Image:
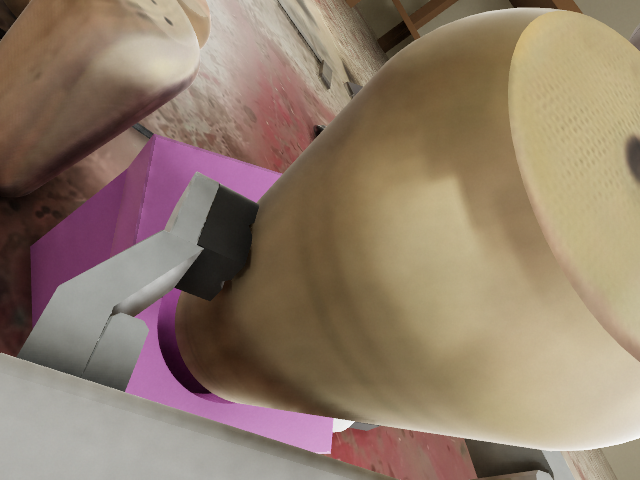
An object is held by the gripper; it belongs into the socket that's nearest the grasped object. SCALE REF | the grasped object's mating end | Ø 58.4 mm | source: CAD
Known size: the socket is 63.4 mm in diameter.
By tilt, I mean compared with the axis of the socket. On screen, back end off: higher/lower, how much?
Higher, 8.1°
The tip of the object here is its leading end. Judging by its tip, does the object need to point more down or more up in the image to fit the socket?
up
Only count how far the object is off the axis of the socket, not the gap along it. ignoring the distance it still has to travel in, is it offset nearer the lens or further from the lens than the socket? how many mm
nearer the lens, 3.7 mm
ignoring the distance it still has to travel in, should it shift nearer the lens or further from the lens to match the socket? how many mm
further from the lens, 3.7 mm
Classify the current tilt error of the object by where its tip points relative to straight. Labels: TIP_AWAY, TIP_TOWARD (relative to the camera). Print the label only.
TIP_AWAY
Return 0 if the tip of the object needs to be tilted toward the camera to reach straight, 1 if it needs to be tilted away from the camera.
0
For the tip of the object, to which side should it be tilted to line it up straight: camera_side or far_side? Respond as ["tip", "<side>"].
["tip", "camera_side"]
